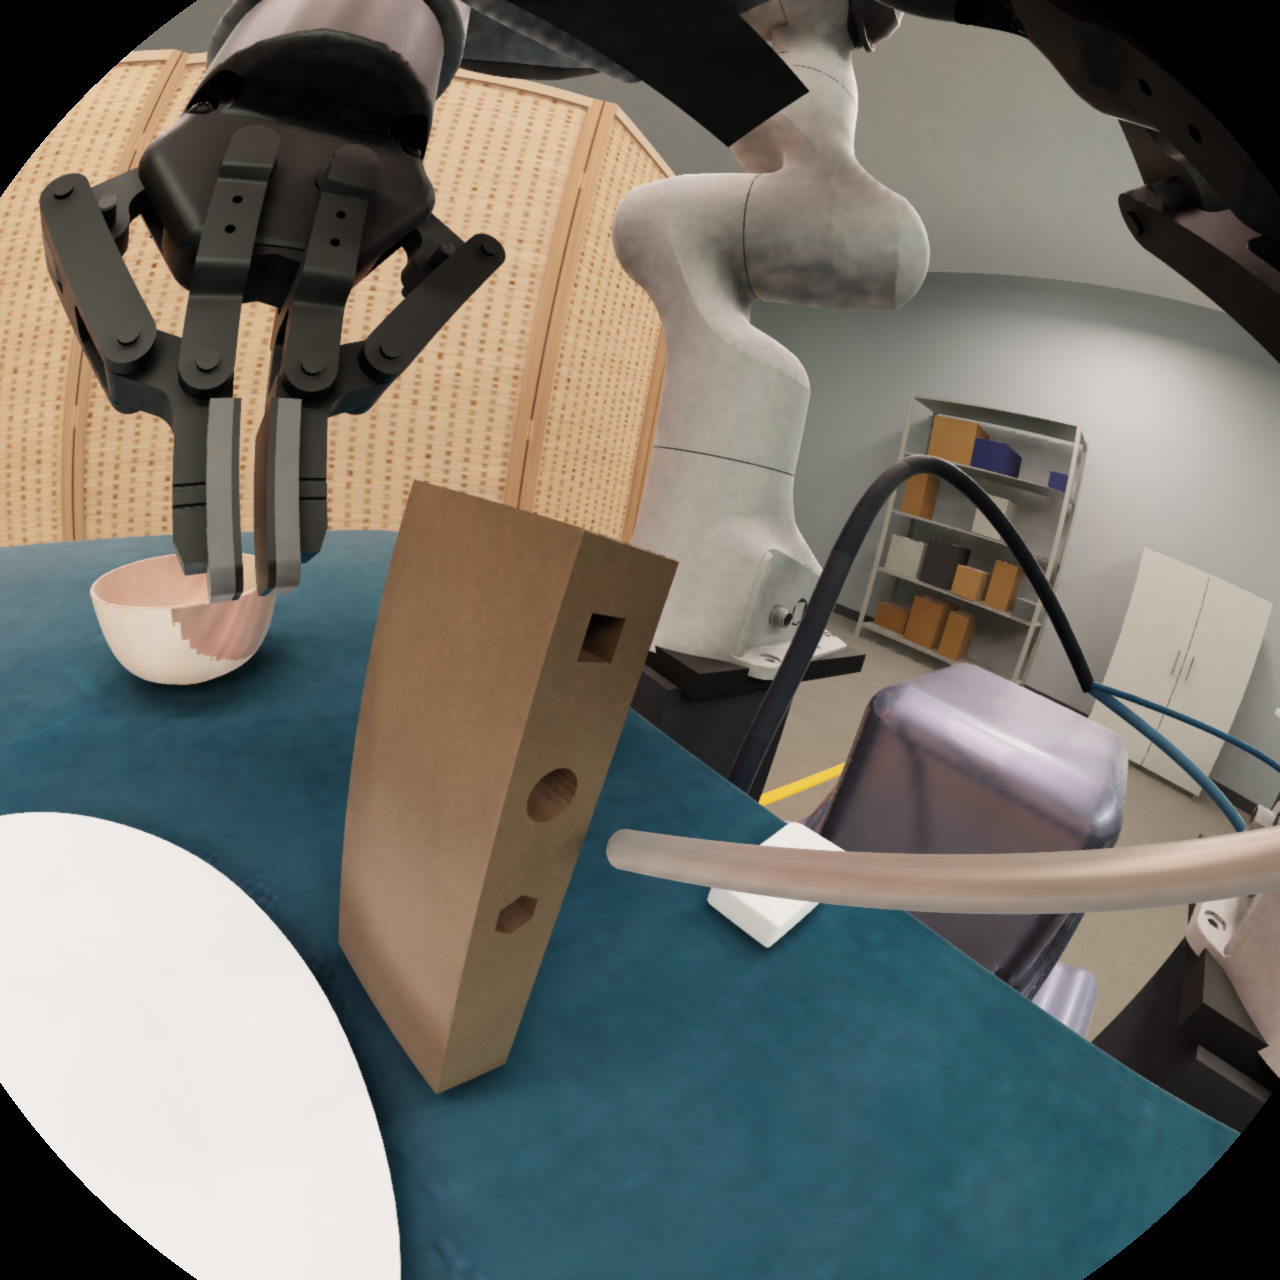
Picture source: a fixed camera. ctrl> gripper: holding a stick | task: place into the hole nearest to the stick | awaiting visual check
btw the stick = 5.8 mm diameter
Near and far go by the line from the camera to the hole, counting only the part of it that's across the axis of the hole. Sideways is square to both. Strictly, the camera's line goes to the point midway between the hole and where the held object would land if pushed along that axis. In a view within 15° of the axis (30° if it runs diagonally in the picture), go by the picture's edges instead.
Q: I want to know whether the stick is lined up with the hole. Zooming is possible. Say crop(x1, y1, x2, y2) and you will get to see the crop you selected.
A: crop(440, 680, 810, 1050)
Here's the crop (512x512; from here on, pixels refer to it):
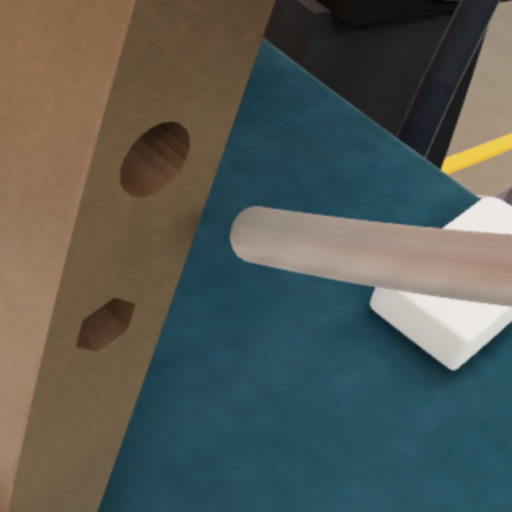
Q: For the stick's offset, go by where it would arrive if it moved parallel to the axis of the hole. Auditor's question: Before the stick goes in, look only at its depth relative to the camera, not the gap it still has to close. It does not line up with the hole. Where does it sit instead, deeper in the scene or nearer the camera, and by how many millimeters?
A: Deeper in the scene, 2.4 mm
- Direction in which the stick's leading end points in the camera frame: [-0.71, 0.15, 0.69]
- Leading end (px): (247, 233)
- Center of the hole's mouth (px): (155, 160)
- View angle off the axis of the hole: 54°
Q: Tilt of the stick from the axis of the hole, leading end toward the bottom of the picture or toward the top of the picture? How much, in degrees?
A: 19° down
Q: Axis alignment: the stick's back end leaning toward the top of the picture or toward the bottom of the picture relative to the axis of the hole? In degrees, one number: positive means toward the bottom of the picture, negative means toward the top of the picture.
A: -19
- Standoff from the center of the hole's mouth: 13.2 mm
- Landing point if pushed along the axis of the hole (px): (166, 167)
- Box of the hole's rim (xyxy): [119, 121, 189, 197]
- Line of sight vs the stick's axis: 44°
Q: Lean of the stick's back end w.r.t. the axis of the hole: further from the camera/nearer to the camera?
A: Nearer
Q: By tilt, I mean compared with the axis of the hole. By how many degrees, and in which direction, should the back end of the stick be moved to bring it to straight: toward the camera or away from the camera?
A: 22°, away from the camera
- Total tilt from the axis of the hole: 29°
